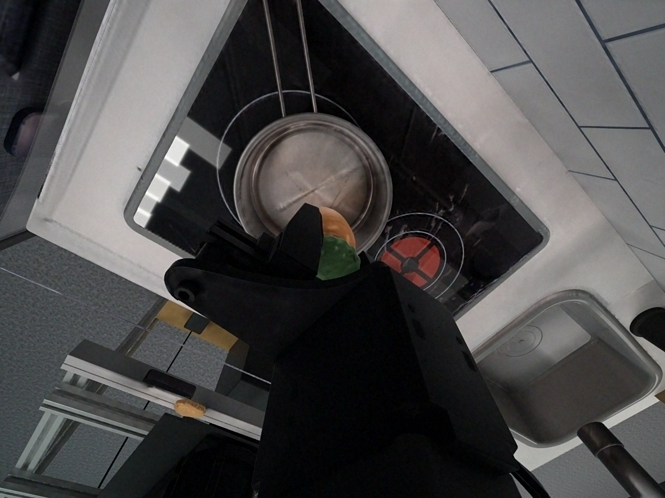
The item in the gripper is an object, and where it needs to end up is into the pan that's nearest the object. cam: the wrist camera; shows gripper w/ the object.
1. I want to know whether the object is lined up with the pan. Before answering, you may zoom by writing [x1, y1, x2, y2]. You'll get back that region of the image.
[160, 70, 490, 400]
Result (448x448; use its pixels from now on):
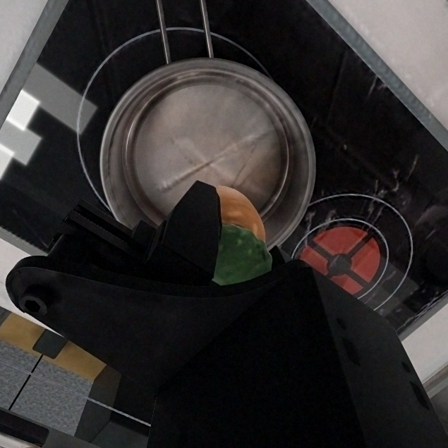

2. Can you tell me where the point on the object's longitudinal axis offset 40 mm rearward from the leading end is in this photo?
(227, 270)

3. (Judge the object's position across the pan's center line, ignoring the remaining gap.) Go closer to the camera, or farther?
Closer.

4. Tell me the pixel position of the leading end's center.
(217, 227)

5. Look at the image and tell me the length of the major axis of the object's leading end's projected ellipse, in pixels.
85 px

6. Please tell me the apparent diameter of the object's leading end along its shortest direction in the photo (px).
80 px

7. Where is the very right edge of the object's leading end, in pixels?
(259, 224)

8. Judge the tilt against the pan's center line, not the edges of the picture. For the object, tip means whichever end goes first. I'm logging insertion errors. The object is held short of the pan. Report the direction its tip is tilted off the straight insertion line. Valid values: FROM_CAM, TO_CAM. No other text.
FROM_CAM

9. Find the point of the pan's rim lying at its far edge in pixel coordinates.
(212, 265)

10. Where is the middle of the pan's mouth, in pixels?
(208, 178)

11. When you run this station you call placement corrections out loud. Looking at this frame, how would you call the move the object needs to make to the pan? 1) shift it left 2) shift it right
1

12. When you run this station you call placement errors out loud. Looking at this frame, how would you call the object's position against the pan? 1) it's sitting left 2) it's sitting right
2

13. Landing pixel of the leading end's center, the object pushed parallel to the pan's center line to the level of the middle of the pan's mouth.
(216, 215)

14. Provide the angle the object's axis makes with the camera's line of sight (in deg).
22 deg

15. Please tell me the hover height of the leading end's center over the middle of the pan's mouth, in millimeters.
14.4 mm

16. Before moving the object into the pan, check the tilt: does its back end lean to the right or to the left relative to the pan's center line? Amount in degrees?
right, 4 deg

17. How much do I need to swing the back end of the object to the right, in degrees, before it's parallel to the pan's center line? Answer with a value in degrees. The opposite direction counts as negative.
-4

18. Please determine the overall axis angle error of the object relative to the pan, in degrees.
4 deg
